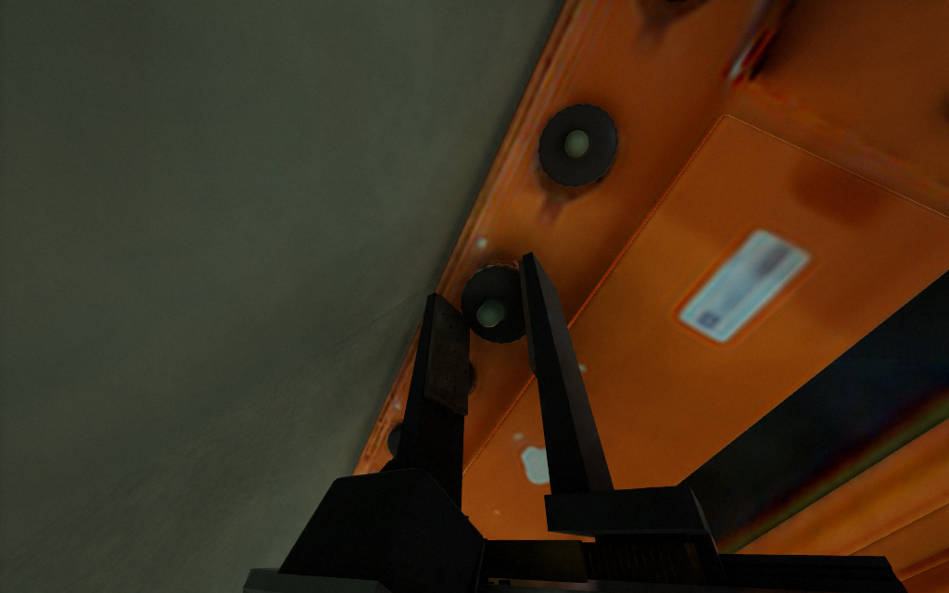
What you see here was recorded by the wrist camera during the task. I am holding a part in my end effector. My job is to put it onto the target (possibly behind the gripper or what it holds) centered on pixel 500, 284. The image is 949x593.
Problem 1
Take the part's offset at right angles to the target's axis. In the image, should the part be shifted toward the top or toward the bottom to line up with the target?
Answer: Toward the bottom

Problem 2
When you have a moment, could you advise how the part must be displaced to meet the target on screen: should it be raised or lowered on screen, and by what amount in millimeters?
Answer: Lowered, 2.4 mm

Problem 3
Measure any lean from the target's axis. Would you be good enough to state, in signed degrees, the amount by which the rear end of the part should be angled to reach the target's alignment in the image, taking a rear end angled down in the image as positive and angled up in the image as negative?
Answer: +3°

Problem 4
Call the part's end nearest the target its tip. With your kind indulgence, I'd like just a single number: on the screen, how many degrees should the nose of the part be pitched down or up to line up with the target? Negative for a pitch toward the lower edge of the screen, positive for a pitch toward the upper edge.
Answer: +3°

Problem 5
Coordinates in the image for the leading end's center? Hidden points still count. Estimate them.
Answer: [502, 301]

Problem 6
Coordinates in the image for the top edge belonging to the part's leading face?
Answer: [504, 262]

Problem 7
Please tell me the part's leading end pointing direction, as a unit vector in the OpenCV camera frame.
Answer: [0.35, -0.25, 0.90]

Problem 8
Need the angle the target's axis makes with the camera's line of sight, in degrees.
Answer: 21°

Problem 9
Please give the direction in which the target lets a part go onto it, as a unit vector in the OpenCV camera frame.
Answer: [0.31, -0.31, 0.90]

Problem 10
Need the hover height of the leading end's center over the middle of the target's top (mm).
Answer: 33.2 mm

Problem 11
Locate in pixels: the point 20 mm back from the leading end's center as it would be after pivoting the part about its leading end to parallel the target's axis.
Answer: [491, 317]

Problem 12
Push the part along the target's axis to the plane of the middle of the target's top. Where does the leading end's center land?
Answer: [516, 282]
